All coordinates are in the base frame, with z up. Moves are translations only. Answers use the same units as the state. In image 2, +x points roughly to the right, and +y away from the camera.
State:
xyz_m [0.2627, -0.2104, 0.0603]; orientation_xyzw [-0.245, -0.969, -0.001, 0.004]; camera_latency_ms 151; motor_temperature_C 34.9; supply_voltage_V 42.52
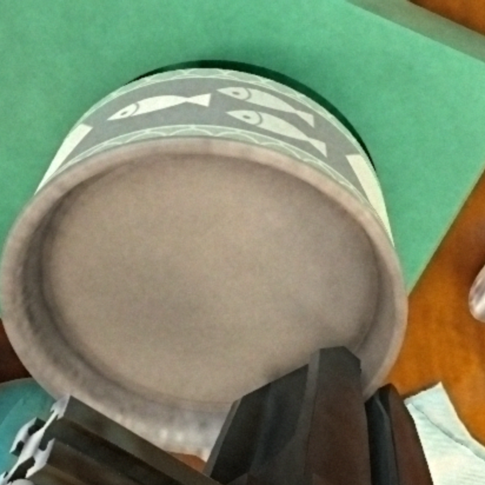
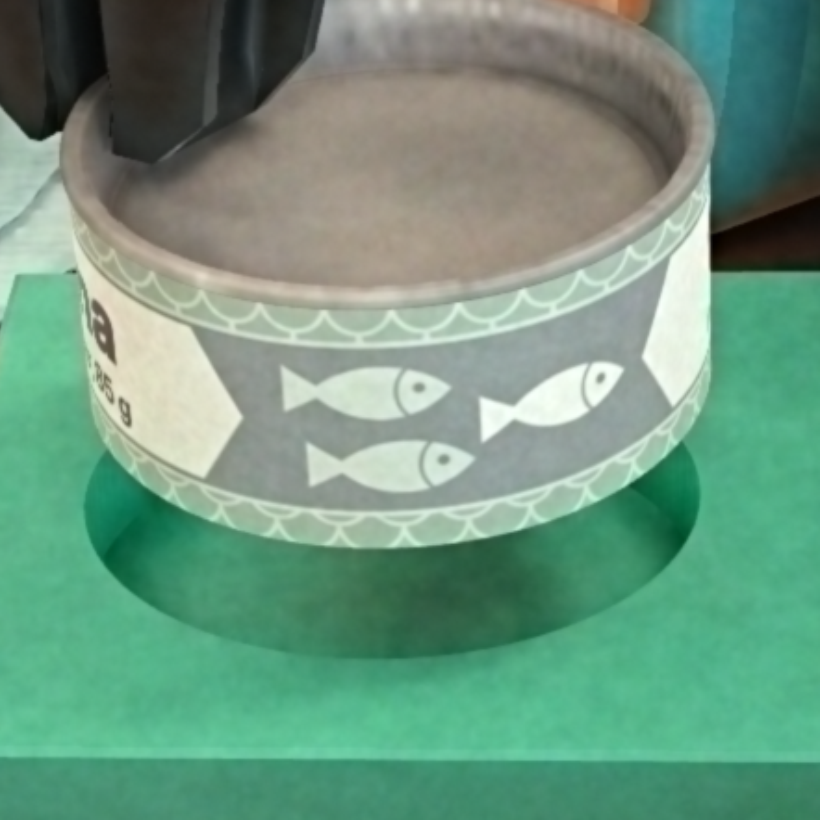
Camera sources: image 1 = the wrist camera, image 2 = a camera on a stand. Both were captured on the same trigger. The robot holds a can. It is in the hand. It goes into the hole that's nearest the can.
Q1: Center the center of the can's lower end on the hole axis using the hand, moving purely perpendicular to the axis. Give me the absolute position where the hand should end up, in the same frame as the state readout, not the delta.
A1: [0.2610, -0.2045, 0.0603]

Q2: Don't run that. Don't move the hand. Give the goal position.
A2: [0.2627, -0.2104, 0.0603]
